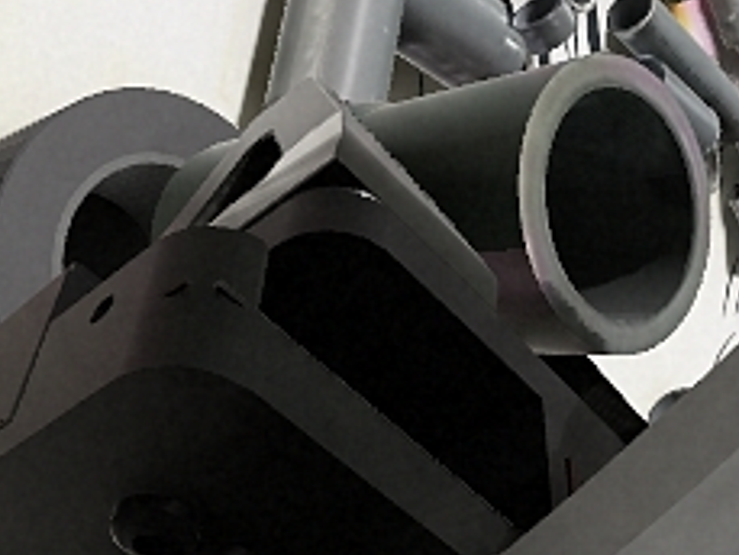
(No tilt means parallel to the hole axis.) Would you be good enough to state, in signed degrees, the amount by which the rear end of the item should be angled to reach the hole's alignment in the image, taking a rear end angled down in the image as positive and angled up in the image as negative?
-2°
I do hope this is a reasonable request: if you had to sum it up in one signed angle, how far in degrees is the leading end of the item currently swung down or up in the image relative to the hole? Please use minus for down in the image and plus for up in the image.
+2°
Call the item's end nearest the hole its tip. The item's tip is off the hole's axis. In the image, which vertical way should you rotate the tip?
Down
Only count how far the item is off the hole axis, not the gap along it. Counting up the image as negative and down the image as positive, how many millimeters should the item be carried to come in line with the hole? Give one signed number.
+1.9 mm
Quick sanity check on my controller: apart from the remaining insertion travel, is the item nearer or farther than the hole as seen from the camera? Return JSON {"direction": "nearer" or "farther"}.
{"direction": "farther"}
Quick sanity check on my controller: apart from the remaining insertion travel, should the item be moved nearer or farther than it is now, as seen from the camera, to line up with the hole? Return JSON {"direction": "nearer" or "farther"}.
{"direction": "nearer"}
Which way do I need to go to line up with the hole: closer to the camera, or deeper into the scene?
Closer to the camera.
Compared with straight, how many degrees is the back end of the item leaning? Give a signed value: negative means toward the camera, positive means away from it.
-7°
